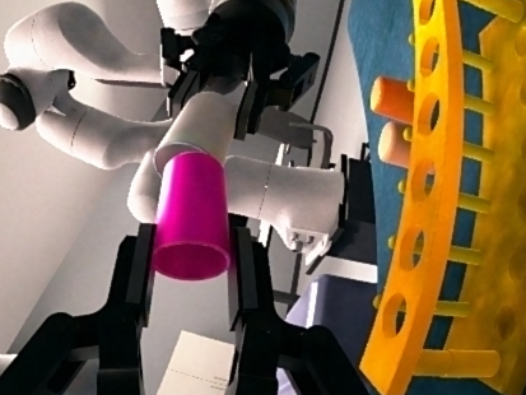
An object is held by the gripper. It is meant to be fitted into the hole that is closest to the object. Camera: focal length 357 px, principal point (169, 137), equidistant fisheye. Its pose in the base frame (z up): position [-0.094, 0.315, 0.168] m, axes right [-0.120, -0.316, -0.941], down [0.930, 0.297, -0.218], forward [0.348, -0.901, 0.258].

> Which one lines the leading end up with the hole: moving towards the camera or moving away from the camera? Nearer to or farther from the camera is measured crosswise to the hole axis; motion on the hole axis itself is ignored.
away
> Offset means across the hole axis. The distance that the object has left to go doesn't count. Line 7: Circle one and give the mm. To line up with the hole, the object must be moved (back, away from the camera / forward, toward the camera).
Back, away from the camera, 6.3 mm
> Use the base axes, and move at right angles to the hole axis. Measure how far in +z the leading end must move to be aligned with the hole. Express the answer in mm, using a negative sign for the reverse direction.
5.6
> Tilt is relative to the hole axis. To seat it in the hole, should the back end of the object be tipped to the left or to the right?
left
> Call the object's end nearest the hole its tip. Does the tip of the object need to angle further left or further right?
Further right
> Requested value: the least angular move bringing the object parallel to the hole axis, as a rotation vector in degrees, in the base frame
[14, -5, 1]
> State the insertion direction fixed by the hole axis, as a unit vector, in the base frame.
[-0.36, -0.93, 0.01]
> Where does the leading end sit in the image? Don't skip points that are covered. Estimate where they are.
(194, 169)
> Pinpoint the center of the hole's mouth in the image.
(185, 169)
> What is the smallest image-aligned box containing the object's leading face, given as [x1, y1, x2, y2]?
[167, 149, 222, 187]
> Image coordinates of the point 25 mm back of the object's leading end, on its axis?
(193, 210)
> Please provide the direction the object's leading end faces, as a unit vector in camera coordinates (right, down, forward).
[0.07, -0.65, 0.75]
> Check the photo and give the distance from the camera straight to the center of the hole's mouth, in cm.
18.4 cm
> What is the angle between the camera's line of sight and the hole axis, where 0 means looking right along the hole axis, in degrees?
48
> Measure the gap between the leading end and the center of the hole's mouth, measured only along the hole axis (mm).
3.8
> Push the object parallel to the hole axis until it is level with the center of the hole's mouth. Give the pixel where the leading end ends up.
(196, 164)
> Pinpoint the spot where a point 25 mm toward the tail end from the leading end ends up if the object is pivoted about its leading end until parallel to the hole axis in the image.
(178, 207)
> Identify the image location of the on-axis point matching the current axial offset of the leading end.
(183, 174)
